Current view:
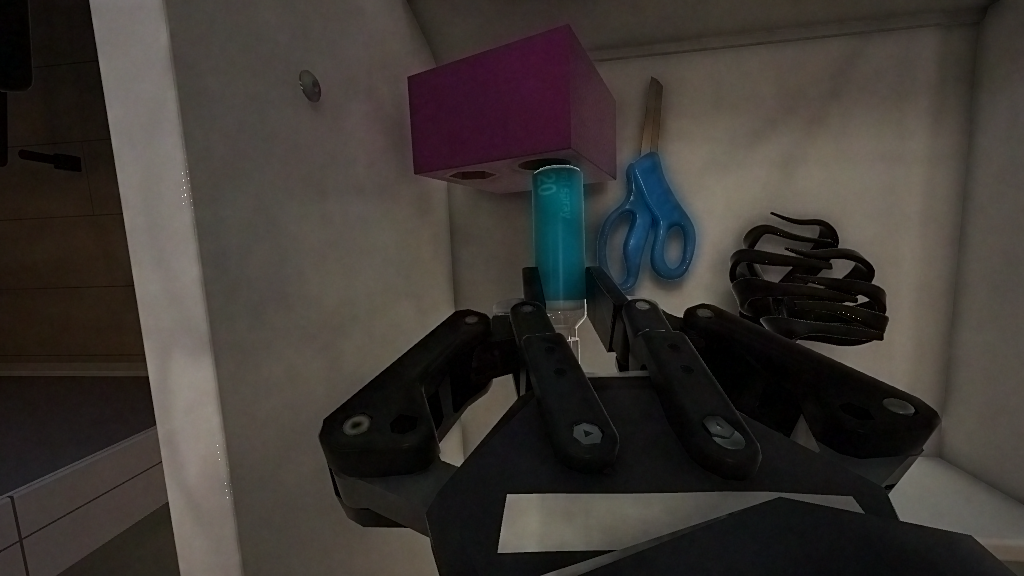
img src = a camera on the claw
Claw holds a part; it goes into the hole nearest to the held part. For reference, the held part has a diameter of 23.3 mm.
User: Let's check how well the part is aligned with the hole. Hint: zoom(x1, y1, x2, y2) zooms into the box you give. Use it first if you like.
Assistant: zoom(400, 150, 640, 390)
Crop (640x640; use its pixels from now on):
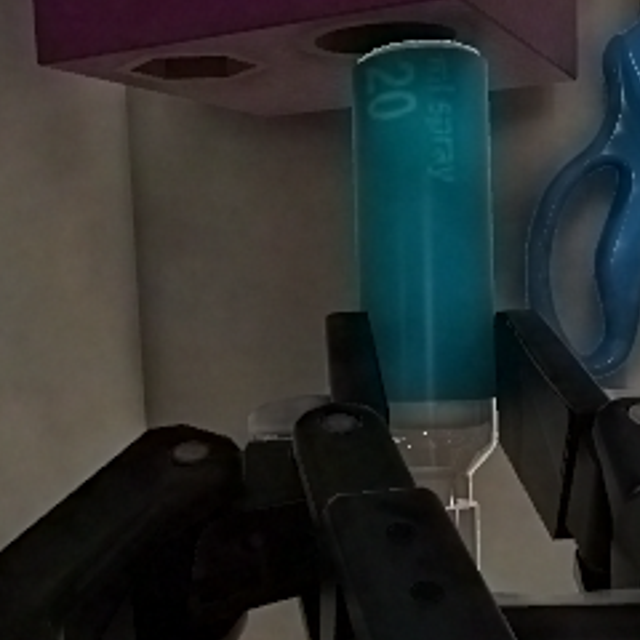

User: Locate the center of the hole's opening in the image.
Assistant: [385, 39]

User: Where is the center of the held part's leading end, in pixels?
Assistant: [418, 57]

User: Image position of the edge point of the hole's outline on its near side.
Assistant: [383, 22]

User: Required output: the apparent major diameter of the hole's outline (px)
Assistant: 144 px

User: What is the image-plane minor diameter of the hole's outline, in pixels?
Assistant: 31 px

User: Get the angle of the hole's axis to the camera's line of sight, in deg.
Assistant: 78 deg

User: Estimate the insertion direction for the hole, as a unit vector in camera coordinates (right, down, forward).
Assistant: [-0.04, -0.99, -0.11]

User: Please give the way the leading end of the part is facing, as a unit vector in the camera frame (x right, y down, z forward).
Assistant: [-0.03, -1.00, 0.01]

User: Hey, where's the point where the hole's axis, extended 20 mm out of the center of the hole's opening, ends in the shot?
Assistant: [388, 155]

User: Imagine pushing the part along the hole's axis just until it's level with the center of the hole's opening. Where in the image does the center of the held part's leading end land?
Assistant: [417, 35]

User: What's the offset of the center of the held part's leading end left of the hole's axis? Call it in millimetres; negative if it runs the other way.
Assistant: -5.6

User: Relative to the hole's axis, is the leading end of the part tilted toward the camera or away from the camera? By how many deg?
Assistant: away, 7 deg

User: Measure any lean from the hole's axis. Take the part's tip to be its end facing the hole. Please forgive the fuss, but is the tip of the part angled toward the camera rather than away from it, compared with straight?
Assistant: No
